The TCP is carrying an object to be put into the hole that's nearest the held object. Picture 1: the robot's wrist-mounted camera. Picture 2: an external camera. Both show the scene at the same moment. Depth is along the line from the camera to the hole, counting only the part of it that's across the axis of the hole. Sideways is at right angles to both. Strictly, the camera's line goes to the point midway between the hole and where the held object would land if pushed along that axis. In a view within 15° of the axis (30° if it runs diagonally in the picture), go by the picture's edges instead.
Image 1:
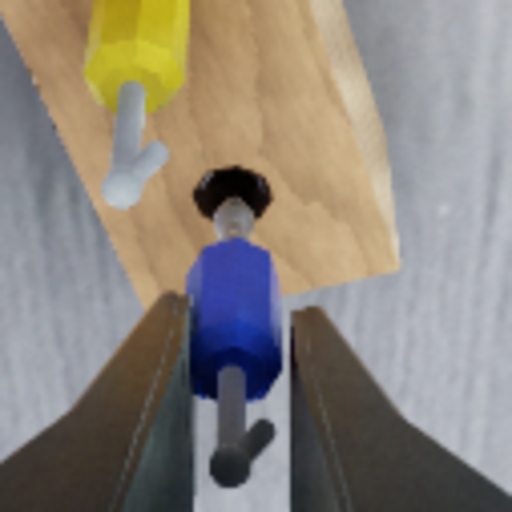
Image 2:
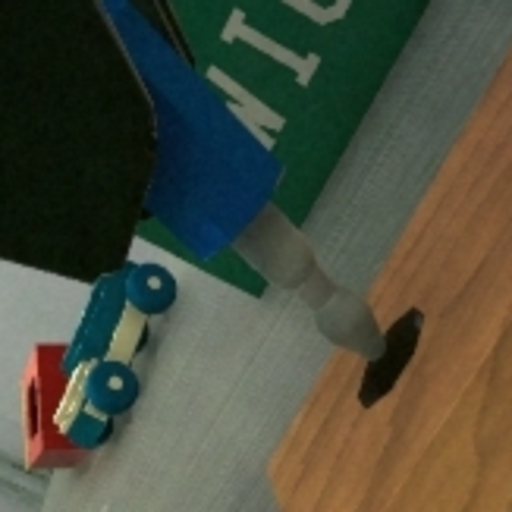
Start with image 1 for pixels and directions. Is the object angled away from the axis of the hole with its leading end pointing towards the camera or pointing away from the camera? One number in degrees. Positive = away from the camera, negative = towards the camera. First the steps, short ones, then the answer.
If it were straight, the object would be seen about 44° from end-on
It's seen about 27° from end-on
Its rear end leans 44 - 27 = 17° towards the camera, so its leading end points away from the camera
Answer: 17

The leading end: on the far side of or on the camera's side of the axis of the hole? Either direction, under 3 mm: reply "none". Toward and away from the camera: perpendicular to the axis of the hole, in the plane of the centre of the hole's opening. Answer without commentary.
none
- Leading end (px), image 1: x=234, y=202
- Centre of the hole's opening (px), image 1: x=232, y=196
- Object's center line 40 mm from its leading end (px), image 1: x=231, y=409
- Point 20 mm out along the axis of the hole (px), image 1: x=230, y=330
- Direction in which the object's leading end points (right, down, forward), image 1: [-0.05, -0.27, 0.96]
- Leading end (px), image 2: x=380, y=354
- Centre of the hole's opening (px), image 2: x=389, y=358
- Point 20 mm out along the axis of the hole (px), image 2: x=182, y=251
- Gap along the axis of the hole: 1.0 mm
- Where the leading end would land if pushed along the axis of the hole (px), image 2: x=389, y=359
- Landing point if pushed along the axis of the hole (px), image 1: x=234, y=196

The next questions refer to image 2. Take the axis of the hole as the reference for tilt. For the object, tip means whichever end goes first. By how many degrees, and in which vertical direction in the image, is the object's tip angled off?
15° down

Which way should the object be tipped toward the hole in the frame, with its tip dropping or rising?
rising

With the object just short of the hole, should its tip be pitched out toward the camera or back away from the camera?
Out toward the camera

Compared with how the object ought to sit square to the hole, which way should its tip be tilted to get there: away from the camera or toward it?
Toward it

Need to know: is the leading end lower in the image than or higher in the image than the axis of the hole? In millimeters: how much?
Lower, 0.1 mm
